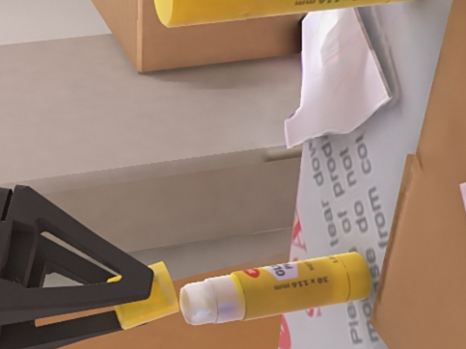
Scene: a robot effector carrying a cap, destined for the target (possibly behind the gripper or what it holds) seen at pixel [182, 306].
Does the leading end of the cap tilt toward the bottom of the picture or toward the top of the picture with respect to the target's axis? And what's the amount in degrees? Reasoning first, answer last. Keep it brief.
Leading end at (170, 286)
10 mm back along its center line: (151, 292)
If it were straight, that would be at (150, 289)
The difference has a component of 3.1 px toward the bottom of the picture
At about 2.05 px/mm, that's 3.1 / 2.05 = 1.5 mm
Its rear end leans asin(1.5 / 10) = 9° that way, so its leading end points toward the top of the picture
So: up, 9°

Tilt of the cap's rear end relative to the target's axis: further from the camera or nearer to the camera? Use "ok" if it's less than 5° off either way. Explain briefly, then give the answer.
Leading end at (170, 286)
10 mm back along its center line: (151, 292)
If it were straight, that would be at (150, 289)
The difference has a component of 0.7 px further from the camera
At about 0.49 px/mm, that's 0.7 / 0.49 = 1.4 mm
Its rear end leans asin(1.4 / 10) = 8° that way, so its leading end points nearer to the camera
So: further
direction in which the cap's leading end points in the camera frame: [0.95, -0.30, 0.10]
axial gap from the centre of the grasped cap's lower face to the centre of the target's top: 5.1 mm
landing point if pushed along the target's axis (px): (180, 284)
